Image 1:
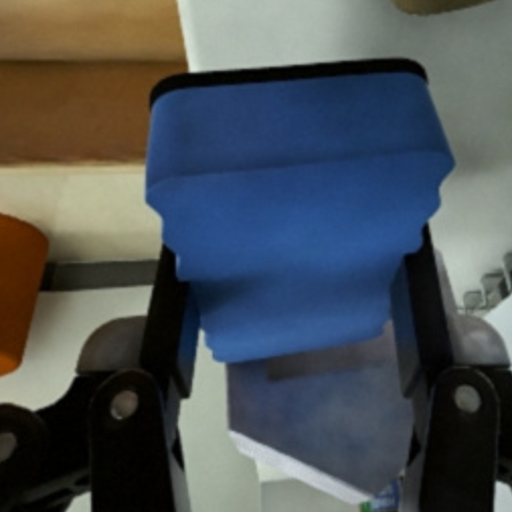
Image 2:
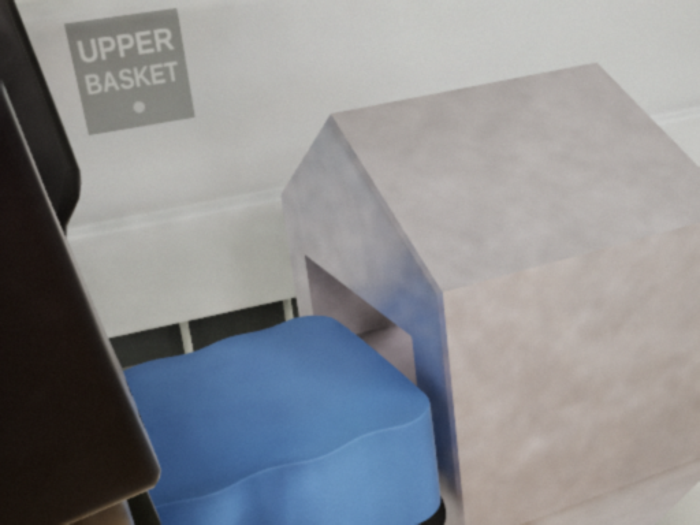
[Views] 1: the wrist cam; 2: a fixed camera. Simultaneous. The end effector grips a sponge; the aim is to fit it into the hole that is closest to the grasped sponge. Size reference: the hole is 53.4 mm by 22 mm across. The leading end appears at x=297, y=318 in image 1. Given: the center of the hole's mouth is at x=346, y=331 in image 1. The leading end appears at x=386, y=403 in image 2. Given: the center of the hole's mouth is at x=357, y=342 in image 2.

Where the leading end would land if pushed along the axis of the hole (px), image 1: x=297, y=319
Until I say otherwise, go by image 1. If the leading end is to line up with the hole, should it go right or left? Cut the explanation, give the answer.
Right
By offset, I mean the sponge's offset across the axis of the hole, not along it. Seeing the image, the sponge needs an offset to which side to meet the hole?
The right
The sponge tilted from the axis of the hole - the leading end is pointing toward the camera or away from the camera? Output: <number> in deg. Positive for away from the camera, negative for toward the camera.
-1
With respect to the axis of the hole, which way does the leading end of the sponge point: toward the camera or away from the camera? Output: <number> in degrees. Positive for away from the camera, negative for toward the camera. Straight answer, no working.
-1
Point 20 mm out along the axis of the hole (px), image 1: x=352, y=312
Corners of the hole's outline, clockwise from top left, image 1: x=260, y=309, x=417, y=287, x=434, y=355, x=266, y=382
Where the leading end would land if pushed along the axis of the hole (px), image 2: x=393, y=401
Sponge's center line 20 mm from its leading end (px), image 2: x=282, y=439
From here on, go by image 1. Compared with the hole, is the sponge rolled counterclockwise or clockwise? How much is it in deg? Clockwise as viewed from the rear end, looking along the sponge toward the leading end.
0°
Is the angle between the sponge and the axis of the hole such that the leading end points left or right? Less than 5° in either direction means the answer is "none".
none
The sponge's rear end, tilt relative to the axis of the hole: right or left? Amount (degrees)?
1° left
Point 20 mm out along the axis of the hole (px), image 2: x=259, y=370
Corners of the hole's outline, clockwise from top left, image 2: x=304, y=254, x=411, y=335, x=424, y=452, x=317, y=346
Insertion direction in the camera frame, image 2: [0.92, -0.23, 0.32]
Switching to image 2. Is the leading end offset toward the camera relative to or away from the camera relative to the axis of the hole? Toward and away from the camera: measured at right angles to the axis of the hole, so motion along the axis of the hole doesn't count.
Toward
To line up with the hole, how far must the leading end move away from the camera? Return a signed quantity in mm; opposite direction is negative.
10.8
